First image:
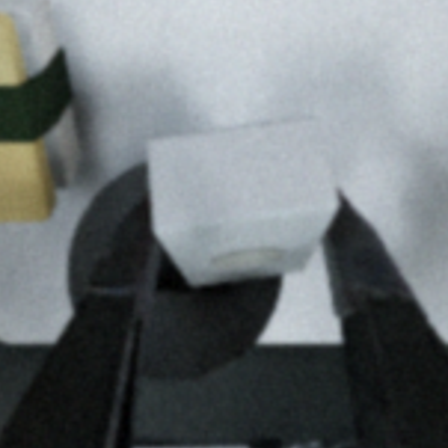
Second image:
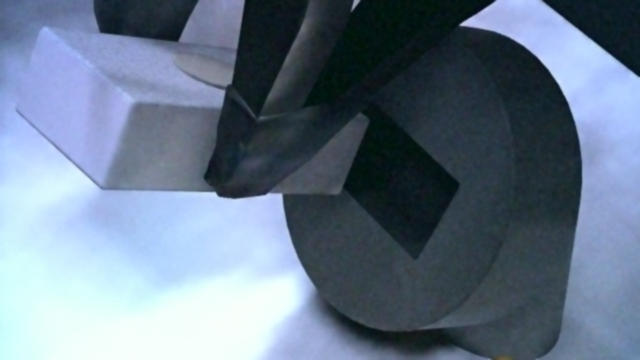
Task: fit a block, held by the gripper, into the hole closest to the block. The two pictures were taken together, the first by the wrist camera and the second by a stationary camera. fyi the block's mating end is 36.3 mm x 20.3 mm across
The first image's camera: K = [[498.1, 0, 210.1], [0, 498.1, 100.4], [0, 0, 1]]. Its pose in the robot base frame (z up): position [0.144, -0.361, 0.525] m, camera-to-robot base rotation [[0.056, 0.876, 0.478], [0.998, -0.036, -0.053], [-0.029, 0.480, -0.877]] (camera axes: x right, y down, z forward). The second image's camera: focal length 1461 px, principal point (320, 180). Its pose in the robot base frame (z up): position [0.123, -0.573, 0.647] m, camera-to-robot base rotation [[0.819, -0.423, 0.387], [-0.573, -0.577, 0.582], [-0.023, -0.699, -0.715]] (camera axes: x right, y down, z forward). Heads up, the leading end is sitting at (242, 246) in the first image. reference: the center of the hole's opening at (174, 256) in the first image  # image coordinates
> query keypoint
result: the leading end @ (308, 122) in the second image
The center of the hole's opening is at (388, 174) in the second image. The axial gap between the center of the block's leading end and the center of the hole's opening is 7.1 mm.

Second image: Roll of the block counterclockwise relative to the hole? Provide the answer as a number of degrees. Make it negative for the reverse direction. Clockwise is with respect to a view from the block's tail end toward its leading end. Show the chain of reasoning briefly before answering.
Across its leading end, its midline runs from (293, 160) to (323, 84)
Matched to the hole, that would run from (290, 157) to (326, 87)
So it's rolled about 7° counterclockwise
Final answer: +7
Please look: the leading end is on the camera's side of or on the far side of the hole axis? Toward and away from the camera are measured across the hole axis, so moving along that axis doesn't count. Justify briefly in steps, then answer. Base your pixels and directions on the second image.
The second image: leading end at (308, 122), hole at (388, 174)
The first image: leading end at (242, 246), hole at (174, 256)
Let g be the gap along the axis, d the offset away from the second image's camera, and s the offset downward in the second image
s ≈ -11.3 mm
In the second image it looks 19.4 mm out along the axis: 0.67 g + 0.74 d + 0.02 s = 19.4
In the first image it looks 19.8 mm across the axis (right is positive): 1.0 d + 0.01 s = 19.8
Solving: g = 7.3 mm, d = 19.9 mm
Final answer: far side
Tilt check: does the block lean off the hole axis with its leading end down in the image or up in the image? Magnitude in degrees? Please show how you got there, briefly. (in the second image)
Leading end at (308, 122)
50 mm back along its center line: (144, 111)
If it were straight, that would be at (143, 112)
The difference has a component of 1.0 px up in the image
At about 4.66 px/mm, that's 1.0 / 4.66 = 0.2 mm
Its tail end leans asin(0.2 / 50) = 0° that way
Final answer: 0 deg
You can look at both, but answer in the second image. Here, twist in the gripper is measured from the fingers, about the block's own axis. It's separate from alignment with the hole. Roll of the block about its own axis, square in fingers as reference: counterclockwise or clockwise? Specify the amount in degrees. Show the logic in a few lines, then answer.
Across its leading end, its midline runs from (293, 160) to (323, 84)
Square in the fingers, that would run from (290, 157) to (326, 87)
So it's rolled about 7° counterclockwise
Final answer: 7 deg counterclockwise
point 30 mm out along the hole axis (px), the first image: (161, 234)
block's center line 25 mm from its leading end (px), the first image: (241, 226)
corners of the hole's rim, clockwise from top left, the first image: (121, 224), (230, 223), (231, 291), (115, 291)
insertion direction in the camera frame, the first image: [0.06, 0.48, 0.87]
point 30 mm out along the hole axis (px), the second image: (296, 171)
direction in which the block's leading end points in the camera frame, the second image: [0.70, 0.02, 0.71]
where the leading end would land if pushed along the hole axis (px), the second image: (329, 124)
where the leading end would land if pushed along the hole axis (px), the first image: (242, 251)
